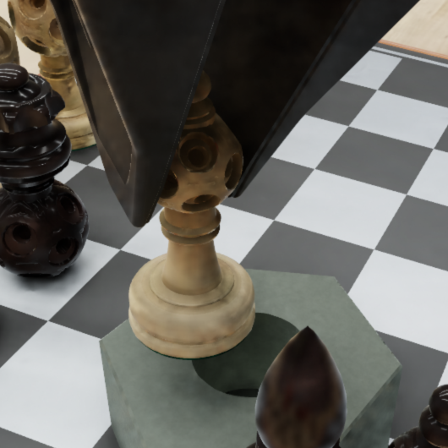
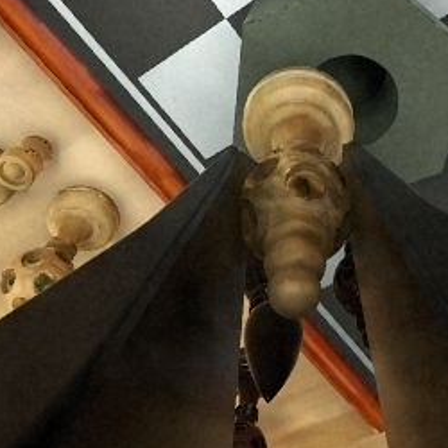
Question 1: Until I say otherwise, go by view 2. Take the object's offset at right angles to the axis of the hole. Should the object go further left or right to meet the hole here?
right
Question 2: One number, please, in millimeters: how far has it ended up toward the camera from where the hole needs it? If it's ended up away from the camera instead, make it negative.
+4 mm
